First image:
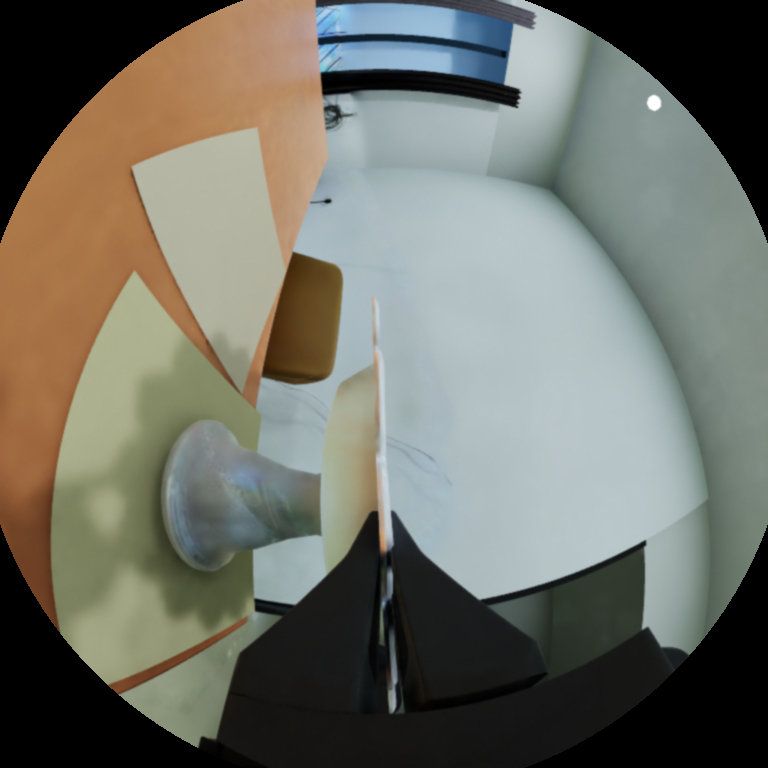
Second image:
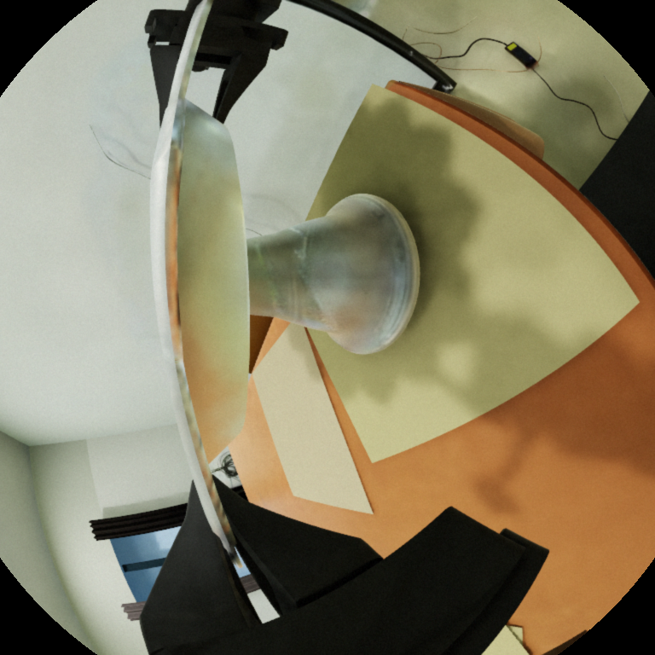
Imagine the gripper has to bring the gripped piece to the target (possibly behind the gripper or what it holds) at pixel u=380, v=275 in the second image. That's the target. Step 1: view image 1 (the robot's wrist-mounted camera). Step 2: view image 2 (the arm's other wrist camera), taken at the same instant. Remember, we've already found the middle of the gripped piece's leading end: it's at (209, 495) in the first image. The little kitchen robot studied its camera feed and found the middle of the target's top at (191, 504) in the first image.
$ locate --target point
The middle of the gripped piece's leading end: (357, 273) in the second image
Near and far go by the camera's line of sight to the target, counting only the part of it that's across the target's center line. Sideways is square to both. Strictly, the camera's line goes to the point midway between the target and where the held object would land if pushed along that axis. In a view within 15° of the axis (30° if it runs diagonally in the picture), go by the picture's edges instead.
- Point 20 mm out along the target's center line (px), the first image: (208, 508)
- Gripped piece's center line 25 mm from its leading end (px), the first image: (232, 498)
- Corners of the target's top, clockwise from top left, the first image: (135, 269), (262, 415), (255, 611), (78, 695)
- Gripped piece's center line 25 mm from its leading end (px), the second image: (334, 274)
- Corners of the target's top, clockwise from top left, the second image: (371, 82), (640, 302), (371, 463), (281, 274)
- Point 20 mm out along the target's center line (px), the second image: (363, 275)
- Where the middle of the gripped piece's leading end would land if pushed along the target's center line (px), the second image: (366, 273)
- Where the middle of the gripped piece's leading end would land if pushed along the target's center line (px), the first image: (200, 494)
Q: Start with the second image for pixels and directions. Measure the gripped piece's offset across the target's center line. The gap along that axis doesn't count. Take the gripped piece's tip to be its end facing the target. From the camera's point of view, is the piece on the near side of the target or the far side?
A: The far side.
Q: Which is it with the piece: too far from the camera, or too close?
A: Too far from the camera, 17.5 mm.
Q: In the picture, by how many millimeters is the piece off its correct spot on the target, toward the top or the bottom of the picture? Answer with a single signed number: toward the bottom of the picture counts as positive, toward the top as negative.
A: -1.5 mm
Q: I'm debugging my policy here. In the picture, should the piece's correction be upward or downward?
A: Downward
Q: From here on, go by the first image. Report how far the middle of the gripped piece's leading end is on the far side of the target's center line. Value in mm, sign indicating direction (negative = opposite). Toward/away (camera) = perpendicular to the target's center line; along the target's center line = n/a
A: +13.4
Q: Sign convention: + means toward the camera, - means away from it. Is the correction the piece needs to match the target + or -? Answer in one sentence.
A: The correction is +.
